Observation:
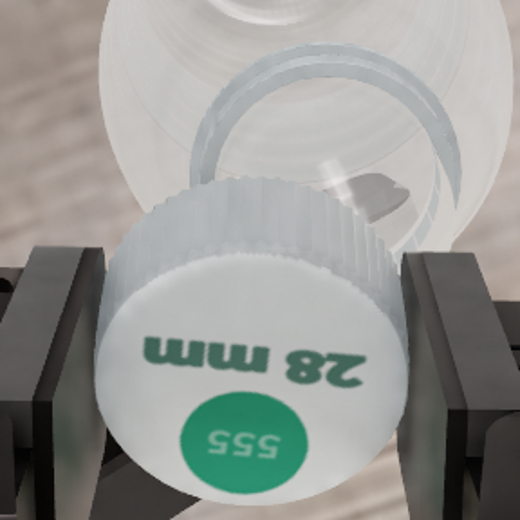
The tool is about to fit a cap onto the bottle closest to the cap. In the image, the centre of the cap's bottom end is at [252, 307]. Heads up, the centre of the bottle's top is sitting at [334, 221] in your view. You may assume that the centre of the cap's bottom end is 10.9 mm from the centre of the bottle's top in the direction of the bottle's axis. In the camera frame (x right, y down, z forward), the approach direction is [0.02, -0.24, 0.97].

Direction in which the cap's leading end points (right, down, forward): [0.04, -0.43, 0.90]
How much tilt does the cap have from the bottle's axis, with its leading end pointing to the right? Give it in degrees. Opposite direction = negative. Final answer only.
3
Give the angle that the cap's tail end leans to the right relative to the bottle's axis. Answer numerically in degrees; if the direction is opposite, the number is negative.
-3
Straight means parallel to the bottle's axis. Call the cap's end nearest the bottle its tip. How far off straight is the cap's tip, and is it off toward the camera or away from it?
12°, toward the camera
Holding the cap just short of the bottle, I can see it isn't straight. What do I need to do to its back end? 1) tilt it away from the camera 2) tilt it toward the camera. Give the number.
2
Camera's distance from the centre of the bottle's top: 17.1 cm
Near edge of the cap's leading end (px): [231, 174]
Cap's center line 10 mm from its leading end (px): [251, 365]
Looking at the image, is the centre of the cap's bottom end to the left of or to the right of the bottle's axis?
Left
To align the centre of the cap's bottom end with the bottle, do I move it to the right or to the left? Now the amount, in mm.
9.7 mm right
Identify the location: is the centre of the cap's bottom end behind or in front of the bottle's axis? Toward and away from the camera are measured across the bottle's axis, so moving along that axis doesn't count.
Behind
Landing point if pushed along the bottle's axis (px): [250, 269]
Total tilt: 12°
